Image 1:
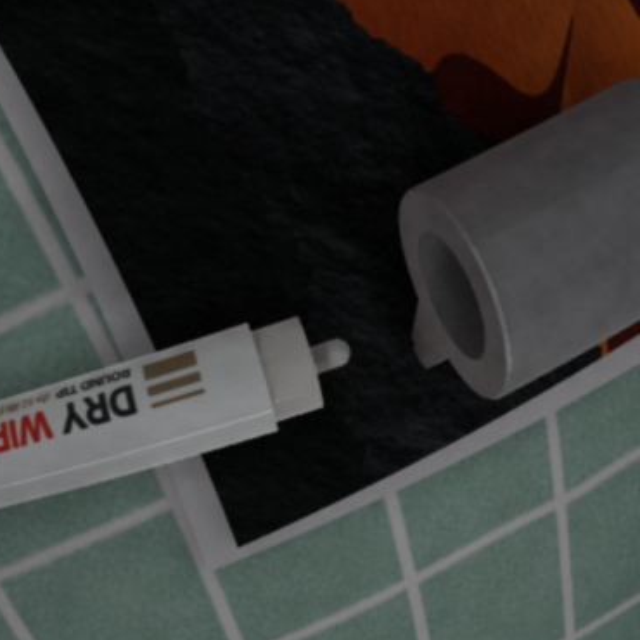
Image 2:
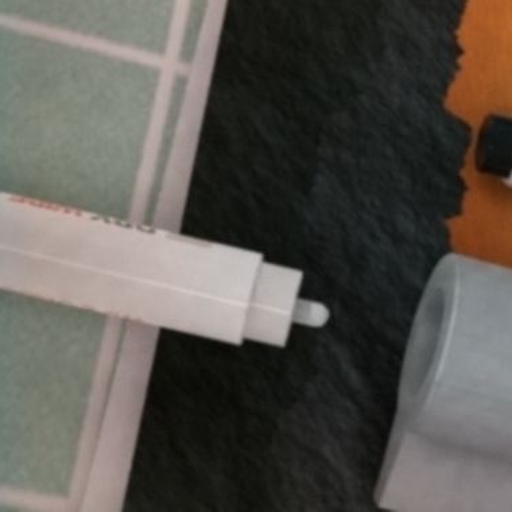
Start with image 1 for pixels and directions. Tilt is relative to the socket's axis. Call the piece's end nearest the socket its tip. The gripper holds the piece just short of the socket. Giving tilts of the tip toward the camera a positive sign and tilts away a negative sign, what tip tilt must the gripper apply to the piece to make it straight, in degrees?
-5.5°
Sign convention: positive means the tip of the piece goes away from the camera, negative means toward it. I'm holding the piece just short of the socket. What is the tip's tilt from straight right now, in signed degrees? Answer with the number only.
-5.5
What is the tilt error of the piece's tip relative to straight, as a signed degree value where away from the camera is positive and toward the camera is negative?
-5.5°
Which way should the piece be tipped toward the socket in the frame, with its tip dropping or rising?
rising
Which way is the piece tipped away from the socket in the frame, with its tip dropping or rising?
dropping
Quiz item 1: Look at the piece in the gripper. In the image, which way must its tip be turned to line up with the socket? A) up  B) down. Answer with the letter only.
A
